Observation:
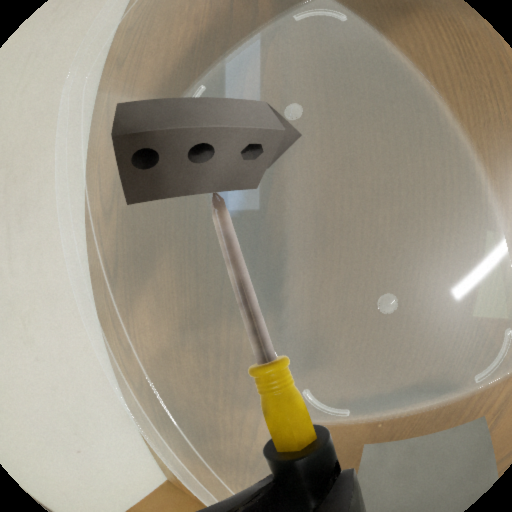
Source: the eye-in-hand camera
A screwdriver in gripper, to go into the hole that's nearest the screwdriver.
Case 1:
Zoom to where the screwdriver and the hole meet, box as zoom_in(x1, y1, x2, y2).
zoom_in(110, 110, 330, 330)
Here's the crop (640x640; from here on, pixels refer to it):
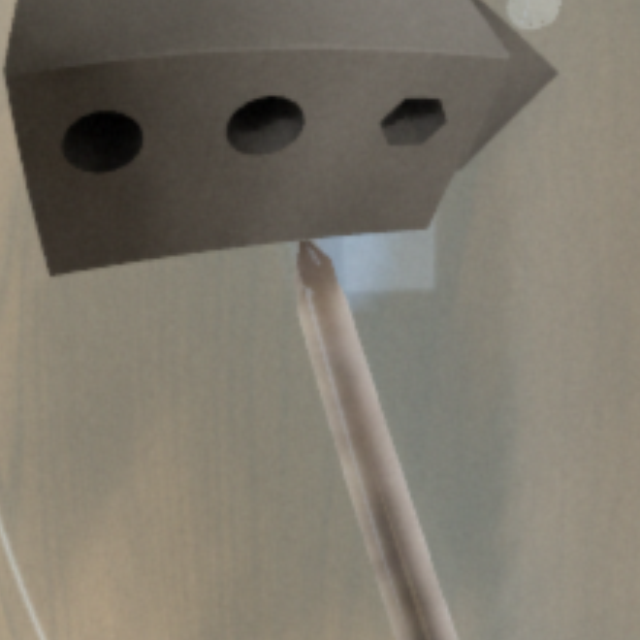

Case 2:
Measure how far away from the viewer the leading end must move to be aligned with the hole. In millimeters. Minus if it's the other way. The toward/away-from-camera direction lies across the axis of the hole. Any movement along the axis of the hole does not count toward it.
-1.5

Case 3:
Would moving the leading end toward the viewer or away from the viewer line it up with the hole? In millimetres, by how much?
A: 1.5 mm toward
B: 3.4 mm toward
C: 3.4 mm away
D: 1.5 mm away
A

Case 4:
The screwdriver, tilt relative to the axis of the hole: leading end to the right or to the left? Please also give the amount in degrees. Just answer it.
0.7 degrees right

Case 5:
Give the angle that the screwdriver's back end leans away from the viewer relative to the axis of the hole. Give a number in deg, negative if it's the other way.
0.5

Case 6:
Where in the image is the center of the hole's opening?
(265, 126)

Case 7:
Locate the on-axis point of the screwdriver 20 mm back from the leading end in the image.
(356, 419)

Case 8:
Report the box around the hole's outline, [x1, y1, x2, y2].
[226, 96, 304, 155]

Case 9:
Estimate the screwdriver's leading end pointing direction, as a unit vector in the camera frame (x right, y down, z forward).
[-0.31, -0.90, 0.31]

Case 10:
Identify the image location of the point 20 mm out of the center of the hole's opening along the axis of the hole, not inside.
(305, 260)

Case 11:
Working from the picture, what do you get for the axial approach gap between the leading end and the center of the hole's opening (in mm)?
16.7

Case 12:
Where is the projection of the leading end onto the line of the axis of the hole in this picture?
(297, 235)

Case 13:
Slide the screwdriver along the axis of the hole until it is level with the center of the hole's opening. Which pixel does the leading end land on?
(271, 134)
